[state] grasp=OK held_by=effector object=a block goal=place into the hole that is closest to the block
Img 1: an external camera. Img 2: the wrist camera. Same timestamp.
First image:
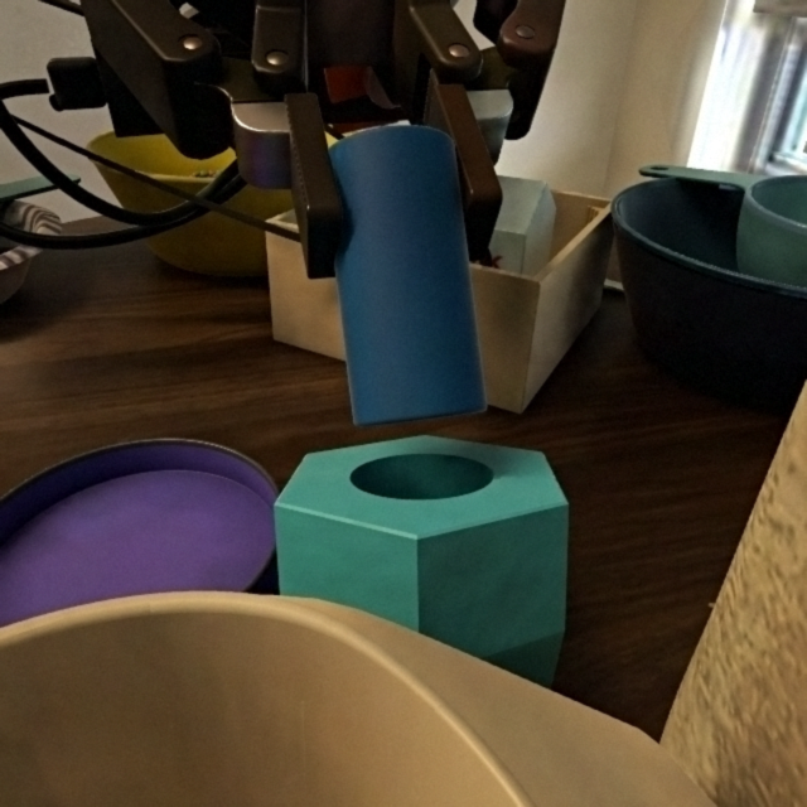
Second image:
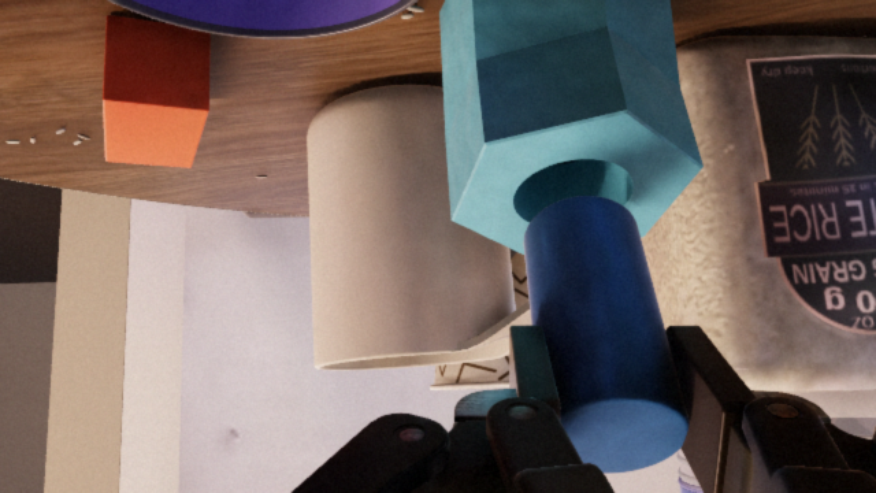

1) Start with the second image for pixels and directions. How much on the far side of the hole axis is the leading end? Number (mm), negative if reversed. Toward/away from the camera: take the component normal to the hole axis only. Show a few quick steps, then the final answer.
The second image: leading end at (580, 236), hole at (572, 196)
The first image: leading end at (420, 419), hole at (421, 474)
Let g be the gap along the axis, d the offset away from the second image's camera, and s the offset to the right in the second image
s ≈ 0.0 mm
In the second image it looks 10.7 mm out along the axis: 0.83 g + 0.56 d = 10.7
In the first image it looks 12.1 mm out along the axis: 0.95 g - 0.29 d + 0.14 s = 12.1
Solving: g = 12.8 mm, d = 0.2 mm
Answer: +0.2

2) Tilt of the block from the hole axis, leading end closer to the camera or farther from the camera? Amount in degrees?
14° farther
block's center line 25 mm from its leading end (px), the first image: (406, 306)
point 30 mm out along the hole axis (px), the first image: (419, 341)
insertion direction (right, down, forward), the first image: [0.02, 0.98, 0.22]
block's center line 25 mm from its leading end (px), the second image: (593, 310)
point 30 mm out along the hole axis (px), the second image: (590, 295)
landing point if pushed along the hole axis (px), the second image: (572, 196)
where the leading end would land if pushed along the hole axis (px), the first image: (421, 474)
